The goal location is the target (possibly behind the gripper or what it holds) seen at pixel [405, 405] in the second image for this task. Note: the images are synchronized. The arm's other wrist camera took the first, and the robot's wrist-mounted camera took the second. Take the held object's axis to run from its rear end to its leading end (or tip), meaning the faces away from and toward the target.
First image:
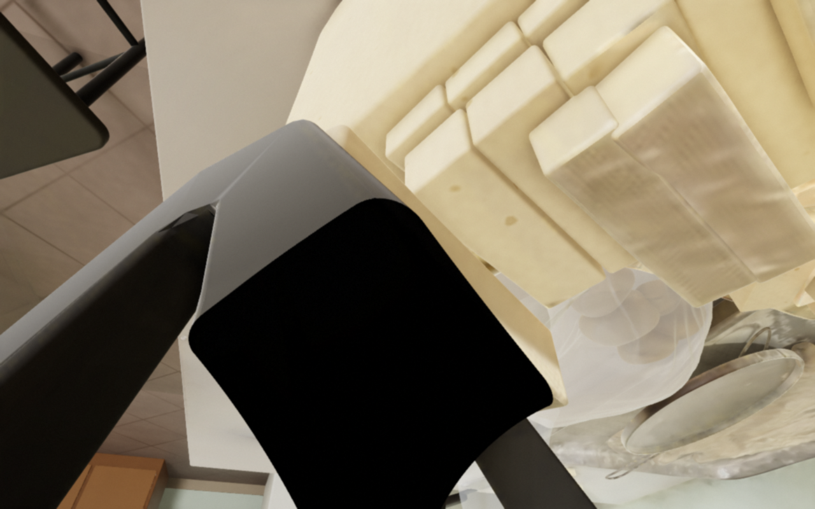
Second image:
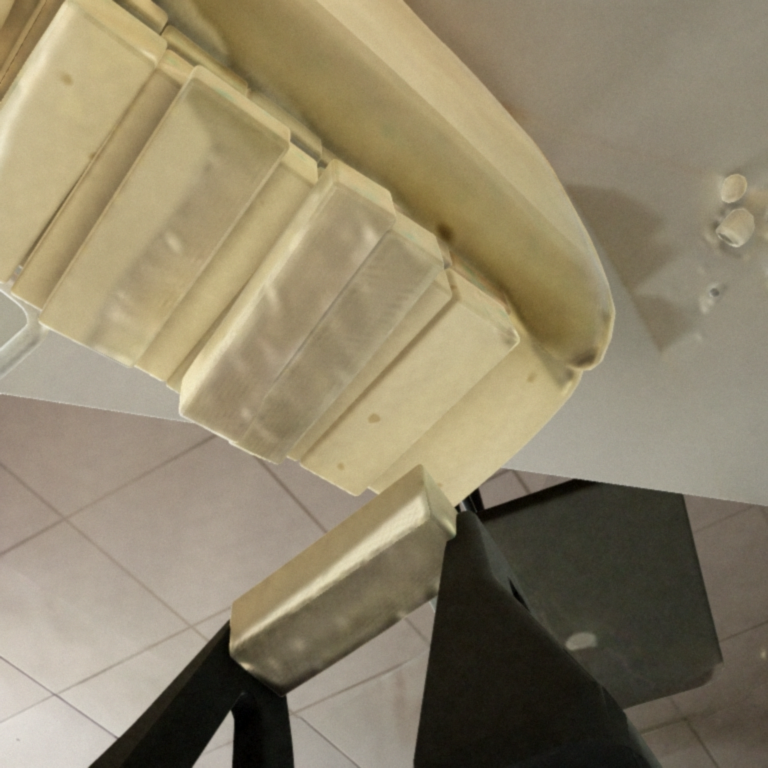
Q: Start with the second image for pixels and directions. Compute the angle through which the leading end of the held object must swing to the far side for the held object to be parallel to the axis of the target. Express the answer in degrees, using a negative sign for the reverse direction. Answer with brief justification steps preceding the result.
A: If it were straight, the held object would be seen about 46° from end-on
It's seen about 48° from end-on
Its rear end leans 48 - 46 = 2° to the far side, so its leading end points to the near side
=> 2
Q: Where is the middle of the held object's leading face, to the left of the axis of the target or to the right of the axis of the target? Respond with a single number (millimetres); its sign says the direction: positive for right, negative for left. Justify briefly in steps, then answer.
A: Leading end at (345, 562), target at (405, 405)
Gap along the axis ≈ 18.9 mm
Pushed straight on, it lands at (340, 494)
Its miss has a component of 74.6 px left
Scale that way ≈ 5.05 px/mm
Offset = 74.6 / 5.05 = 14.8 mm
=> -14.8
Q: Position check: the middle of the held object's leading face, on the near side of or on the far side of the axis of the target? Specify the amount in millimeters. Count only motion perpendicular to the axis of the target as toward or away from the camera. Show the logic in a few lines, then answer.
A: The second image: leading end at (345, 562), target at (405, 405)
The first image: leading end at (415, 267), target at (516, 244)
Let g be the gap along the axis, d the offset away from the second image's camera, and s the offset to the right in the second image
s ≈ -14.8 mm
In the second image it looks 26.7 mm out along the axis: 0.59 g + 0.8 d + 0.06 s = 26.7
In the first image it looks -0.1 mm out along the axis: 0.74 g - 0.23 d + 0.64 s = -0.1
Solving: g = 19.0 mm, d = 20.5 mm
=> far side, 20.5 mm
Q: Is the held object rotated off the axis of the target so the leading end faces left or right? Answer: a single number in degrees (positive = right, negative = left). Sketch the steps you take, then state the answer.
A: Leading end at (345, 562)
10 mm back along its center line: (347, 604)
If it were straight, that would be at (347, 603)
The difference has a component of 0.7 px left
At about 5.65 px/mm, that's 0.7 / 5.65 = 0.1 mm
Its rear end leans asin(0.1 / 10) = 1° that way, so its leading end points right
=> 1
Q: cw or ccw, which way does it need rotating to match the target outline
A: ccw
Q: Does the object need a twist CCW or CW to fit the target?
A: It needs a 7° twist CCW.
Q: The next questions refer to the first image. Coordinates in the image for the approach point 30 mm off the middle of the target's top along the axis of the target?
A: (552, 387)
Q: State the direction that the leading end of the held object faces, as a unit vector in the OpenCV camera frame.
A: [0.02, -0.72, 0.69]
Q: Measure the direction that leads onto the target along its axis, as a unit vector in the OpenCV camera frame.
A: [0.00, -0.73, 0.68]
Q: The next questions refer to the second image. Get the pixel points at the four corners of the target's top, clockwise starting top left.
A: (461, 295), (522, 341), (358, 500), (296, 465)
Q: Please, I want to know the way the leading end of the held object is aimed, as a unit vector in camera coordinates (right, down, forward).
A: [-0.07, -0.58, 0.81]
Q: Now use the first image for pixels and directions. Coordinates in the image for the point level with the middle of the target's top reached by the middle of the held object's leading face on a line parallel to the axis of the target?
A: (413, 185)
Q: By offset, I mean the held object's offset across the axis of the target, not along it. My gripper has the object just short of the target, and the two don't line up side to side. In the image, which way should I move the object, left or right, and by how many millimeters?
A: Right, 16.9 mm
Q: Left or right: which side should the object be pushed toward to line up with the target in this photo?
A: right
